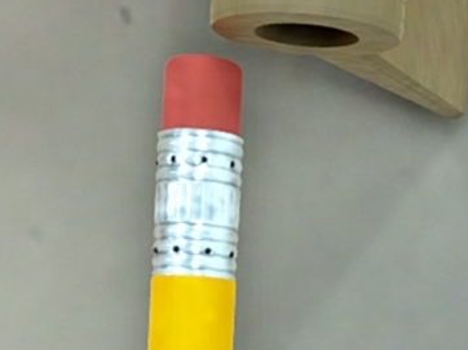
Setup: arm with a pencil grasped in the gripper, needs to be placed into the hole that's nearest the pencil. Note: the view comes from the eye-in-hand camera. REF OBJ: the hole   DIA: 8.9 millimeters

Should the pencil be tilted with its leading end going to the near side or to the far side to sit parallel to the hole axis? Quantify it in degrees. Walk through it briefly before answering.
Leading end at (204, 63)
20 mm back along its center line: (193, 297)
If it were straight, that would be at (191, 297)
The difference has a component of 1.1 px to the near side
At about 0.62 px/mm, that's 1.1 / 0.62 = 1.8 mm
Its rear end leans asin(1.8 / 20) = 5° that way, so its leading end points to the far side
Final answer: 5 deg to the near side

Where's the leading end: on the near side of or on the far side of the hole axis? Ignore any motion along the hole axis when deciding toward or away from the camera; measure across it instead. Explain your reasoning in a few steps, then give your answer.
Leading end at (204, 63), hole at (306, 35)
Gap along the axis ≈ 2.5 mm
Pushed straight in, it lands at (205, 33)
Its miss has a component of 7.0 px to the far side
Scale that way ≈ 2.51 px/mm
Offset = 7.0 / 2.51 = 2.8 mm
Final answer: far side

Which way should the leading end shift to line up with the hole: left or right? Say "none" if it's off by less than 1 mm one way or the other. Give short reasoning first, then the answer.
Leading end at (204, 63), hole at (306, 35)
Gap along the axis ≈ 2.5 mm
Pushed straight in, it lands at (205, 33)
Its miss has a component of 100.2 px left
Scale that way ≈ 11.92 px/mm
Offset = 100.2 / 11.92 = 8.4 mm
Final answer: right

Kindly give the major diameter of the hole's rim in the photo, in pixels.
107

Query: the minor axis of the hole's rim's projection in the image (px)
23

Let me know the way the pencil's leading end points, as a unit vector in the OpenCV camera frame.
[0.05, -1.00, -0.04]

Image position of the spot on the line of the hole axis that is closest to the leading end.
(304, 66)

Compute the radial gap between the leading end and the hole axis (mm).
8.9
